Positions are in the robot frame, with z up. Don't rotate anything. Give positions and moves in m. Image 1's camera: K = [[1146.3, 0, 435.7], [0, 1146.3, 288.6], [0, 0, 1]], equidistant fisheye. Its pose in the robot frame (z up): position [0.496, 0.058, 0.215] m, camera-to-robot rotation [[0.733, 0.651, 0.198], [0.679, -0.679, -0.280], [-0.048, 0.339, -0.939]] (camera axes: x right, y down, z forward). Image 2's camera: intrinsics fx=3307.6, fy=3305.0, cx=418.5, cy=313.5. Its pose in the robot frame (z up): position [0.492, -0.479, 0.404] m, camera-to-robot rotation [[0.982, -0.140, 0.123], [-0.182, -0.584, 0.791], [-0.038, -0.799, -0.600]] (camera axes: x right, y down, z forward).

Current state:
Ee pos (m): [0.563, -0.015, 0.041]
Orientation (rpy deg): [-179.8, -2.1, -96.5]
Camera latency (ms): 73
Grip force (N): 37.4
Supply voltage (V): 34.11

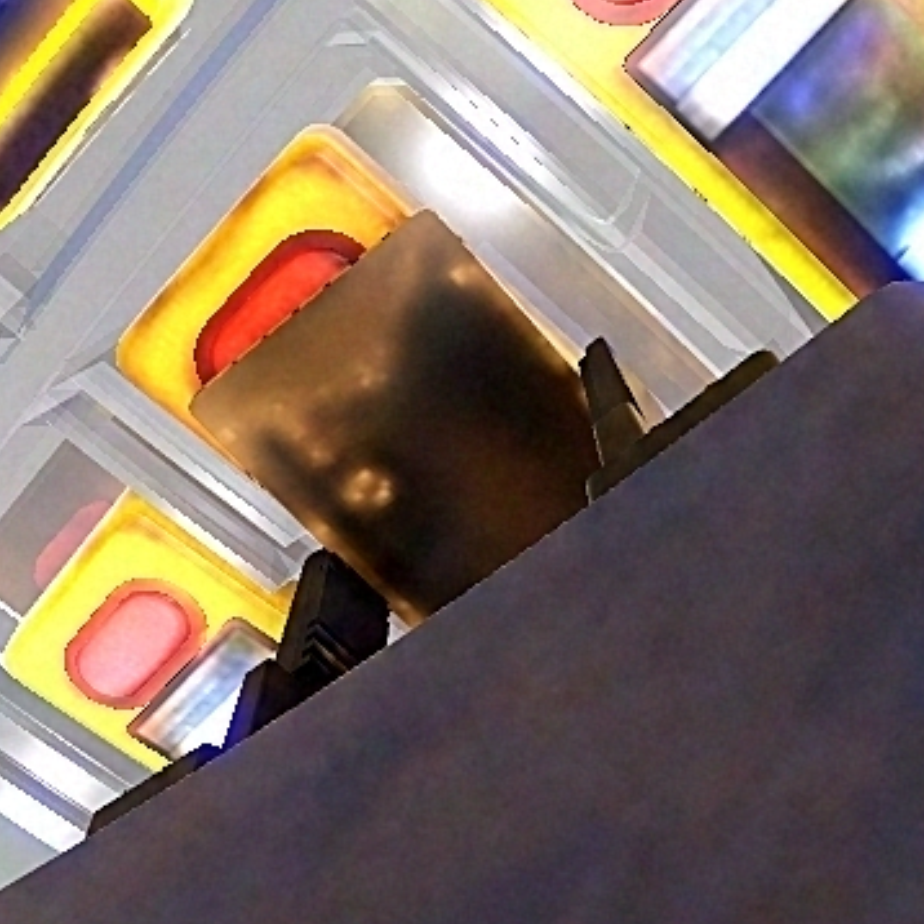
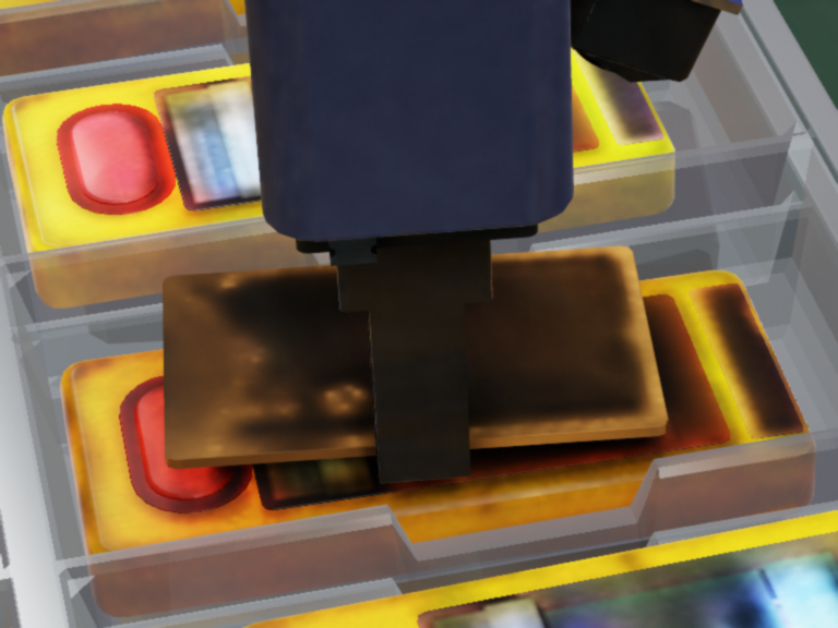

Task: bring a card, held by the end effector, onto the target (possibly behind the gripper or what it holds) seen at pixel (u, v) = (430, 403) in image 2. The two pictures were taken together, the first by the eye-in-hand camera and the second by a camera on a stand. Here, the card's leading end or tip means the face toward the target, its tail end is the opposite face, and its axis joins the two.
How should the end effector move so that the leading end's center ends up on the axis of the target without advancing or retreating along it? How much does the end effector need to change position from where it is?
[0.003, -0.003, 0.000]
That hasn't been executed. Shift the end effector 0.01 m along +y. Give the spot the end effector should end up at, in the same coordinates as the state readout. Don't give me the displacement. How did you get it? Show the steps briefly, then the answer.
Now at [0.563, -0.015, 0.041]
Move by [0.000, 0.010, 0.000]
x: 0.563 + 0.000 = 0.563
y: -0.015 + 0.010 = -0.005
z: 0.041 + 0.000 = 0.041
=> [0.563, -0.005, 0.041]
